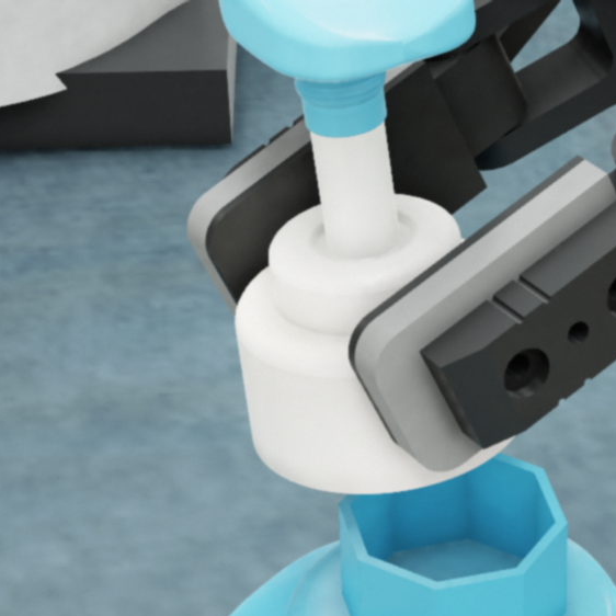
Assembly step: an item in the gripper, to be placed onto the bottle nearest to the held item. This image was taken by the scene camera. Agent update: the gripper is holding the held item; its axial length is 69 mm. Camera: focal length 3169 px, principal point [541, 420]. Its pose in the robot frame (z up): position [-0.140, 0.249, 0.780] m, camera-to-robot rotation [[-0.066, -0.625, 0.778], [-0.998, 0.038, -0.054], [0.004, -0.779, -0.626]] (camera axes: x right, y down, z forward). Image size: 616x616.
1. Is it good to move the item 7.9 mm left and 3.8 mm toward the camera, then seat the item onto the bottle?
Not yet. That move goes the wrong way. Tilt the item's top 5 deg right and 7 deg toward the camera, pivoting on its bottom. Move the item 7.9 mm right and 3.8 mm toward the camera. Then guide it straight on.
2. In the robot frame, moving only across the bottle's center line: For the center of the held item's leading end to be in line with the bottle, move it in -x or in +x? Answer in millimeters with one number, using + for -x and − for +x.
4.0
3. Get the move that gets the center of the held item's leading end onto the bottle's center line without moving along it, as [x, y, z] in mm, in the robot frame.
[-4.0, -7.8, 0.0]
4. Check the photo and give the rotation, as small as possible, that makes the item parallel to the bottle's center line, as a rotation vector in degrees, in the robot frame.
[5, -7, 0]
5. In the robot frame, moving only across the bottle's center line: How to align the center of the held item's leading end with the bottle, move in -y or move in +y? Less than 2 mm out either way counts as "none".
-y
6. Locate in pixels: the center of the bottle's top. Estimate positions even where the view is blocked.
[452, 513]
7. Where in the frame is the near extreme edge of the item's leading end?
[388, 493]
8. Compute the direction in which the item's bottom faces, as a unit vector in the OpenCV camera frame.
[0.10, 0.84, 0.53]
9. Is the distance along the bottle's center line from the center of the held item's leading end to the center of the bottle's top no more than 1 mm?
no
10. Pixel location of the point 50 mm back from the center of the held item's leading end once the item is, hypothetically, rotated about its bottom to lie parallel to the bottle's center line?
[378, 90]
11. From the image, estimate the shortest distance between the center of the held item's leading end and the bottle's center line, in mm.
8.8 mm
